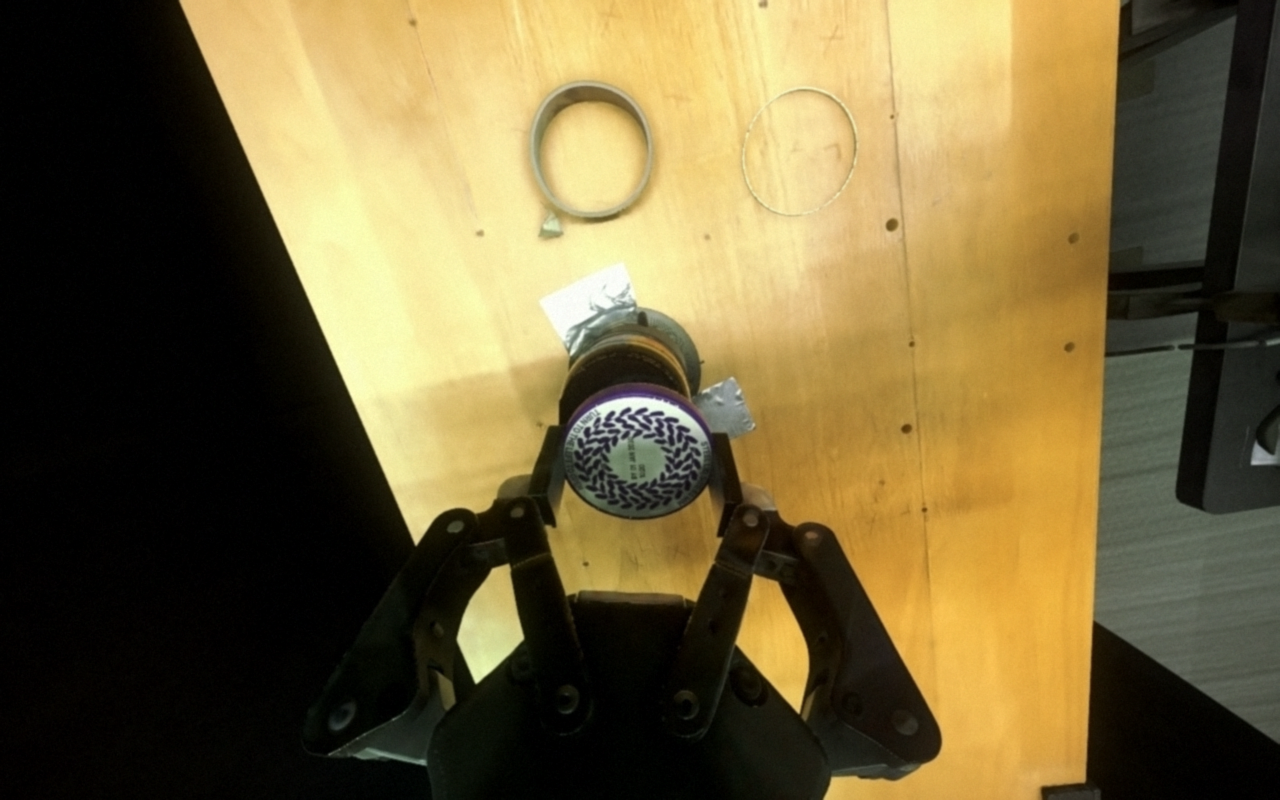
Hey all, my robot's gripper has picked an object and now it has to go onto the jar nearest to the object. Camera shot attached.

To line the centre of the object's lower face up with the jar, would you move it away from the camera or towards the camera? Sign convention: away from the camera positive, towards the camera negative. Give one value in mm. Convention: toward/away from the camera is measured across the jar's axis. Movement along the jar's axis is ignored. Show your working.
Leading end at x=637, y=449, jar at x=621, y=422
Gap along the axis ≈ 7.7 mm
Pushed straight on, it lands at x=638, y=443
Its miss has a component of 17.9 px away from the camera
Scale that way ≈ 2.05 px/mm
Offset = 17.9 / 2.05 = 8.7 mm
Answer: -8.7
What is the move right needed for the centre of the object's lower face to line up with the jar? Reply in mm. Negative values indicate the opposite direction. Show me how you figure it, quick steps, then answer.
Leading end at x=637, y=449, jar at x=621, y=422
Gap along the axis ≈ 7.7 mm
Pushed straight on, it lands at x=638, y=443
Its miss has a component of 20.2 px right
Scale that way ≈ 2.16 px/mm
Offset = 20.2 / 2.16 = 9.4 mm
Answer: -9.4
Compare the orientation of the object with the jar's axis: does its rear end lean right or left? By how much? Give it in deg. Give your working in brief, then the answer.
Leading end at x=637, y=449
10 mm back along its center line: x=637, y=462
If it were straight, that would be at x=637, y=458
The difference has a component of 0.9 px right
At about 2.37 px/mm, that's 0.9 / 2.37 = 0.4 mm
Its rear end leans asin(0.4 / 10) = 2° that way, so its leading end points left
Answer: right, 2°
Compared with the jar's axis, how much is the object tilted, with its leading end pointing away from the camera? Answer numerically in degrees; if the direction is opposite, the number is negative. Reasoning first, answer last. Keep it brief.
Leading end at x=637, y=449
10 mm back along its center line: x=637, y=462
If it were straight, that would be at x=637, y=458
The difference has a component of 5.1 px away from the camera
At about 2.22 px/mm, that's 5.1 / 2.22 = 2.3 mm
Its rear end leans asin(2.3 / 10) = 13° that way, so its leading end points towards the camera
Answer: -13
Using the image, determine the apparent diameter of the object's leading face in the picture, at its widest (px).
148 px
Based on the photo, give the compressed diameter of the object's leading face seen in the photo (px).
123 px
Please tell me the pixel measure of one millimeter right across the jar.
2.2
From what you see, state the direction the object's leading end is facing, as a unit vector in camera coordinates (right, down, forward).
[0.02, -0.45, 0.89]
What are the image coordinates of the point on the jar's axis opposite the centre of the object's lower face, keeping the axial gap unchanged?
x=619, y=427
